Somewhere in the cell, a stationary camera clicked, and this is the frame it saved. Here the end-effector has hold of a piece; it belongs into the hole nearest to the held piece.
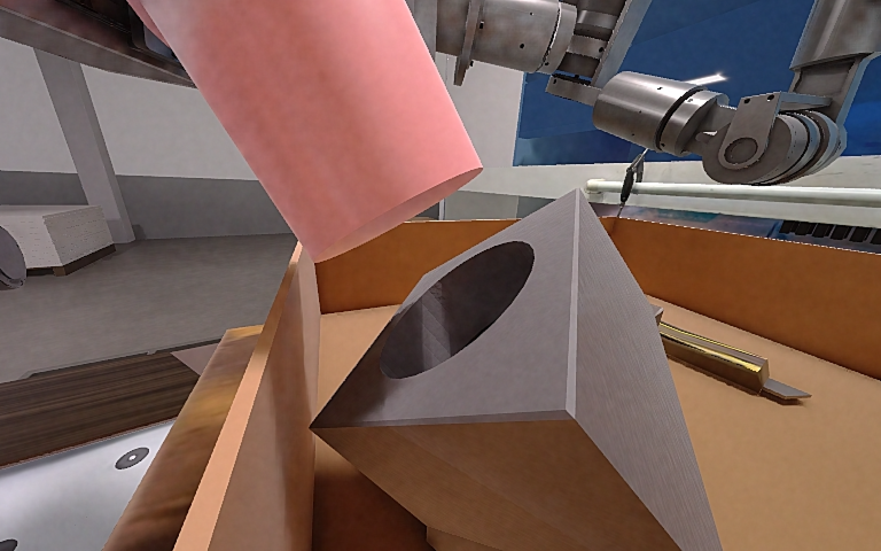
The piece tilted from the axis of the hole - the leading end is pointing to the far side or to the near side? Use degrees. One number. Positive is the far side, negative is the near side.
-4
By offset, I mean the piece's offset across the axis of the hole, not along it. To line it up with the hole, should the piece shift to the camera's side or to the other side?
the camera's side
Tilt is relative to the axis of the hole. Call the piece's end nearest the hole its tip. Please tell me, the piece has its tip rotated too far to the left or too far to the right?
Too far to the left.
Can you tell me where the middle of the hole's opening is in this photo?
[450, 300]
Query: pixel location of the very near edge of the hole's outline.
[477, 338]
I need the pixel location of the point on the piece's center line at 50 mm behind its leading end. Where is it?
[300, 39]
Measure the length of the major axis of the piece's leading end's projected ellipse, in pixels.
194 px
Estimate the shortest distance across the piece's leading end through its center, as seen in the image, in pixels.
18 px
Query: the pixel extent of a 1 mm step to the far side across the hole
1.2
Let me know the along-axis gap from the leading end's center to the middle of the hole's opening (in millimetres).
27.1 mm
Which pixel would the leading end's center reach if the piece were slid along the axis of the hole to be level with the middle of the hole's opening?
[458, 287]
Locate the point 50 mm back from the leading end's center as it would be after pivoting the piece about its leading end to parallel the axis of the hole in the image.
[262, 50]
